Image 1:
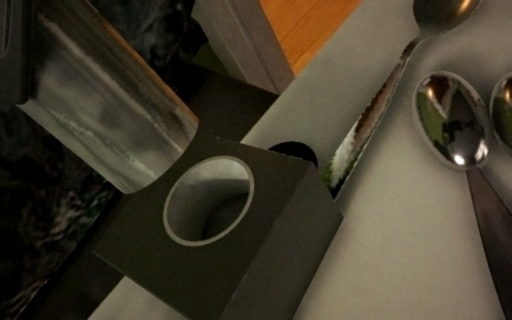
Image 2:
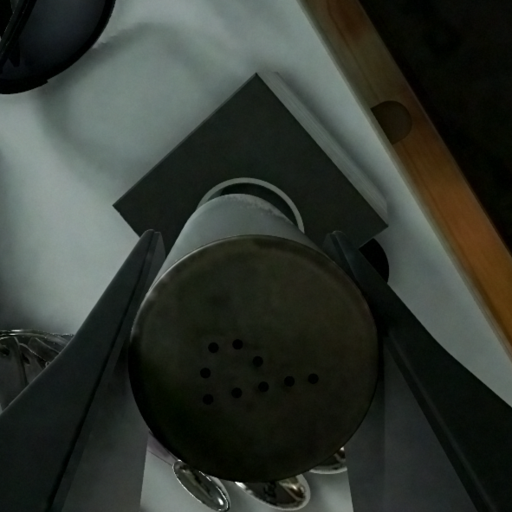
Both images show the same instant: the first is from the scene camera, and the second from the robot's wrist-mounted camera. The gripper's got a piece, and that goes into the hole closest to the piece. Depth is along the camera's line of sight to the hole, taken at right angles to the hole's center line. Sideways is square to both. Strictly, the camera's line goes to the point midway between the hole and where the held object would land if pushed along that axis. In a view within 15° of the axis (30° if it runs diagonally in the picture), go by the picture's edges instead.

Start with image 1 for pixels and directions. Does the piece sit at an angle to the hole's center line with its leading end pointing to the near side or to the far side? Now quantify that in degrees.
near side, 17°

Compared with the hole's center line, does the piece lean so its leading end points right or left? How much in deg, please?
right, 2°

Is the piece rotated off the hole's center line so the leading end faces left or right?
right

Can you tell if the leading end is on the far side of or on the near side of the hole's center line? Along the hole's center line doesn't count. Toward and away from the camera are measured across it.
far side

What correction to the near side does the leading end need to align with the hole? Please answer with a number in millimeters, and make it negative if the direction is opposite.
3.7

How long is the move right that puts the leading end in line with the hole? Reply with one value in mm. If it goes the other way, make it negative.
0.7
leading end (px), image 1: [158, 152]
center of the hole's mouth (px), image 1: [207, 197]
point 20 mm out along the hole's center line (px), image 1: [174, 165]
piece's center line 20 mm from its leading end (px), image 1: [109, 105]
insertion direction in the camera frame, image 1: [0.42, 0.57, 0.71]
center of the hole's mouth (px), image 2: [246, 234]
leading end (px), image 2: [237, 253]
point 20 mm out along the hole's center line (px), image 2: [231, 254]
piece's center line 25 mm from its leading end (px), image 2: [240, 273]
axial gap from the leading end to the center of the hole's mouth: 25.2 mm
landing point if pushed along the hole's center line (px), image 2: [256, 228]
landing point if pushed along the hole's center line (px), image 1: [200, 194]

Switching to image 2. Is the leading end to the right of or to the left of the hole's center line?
right
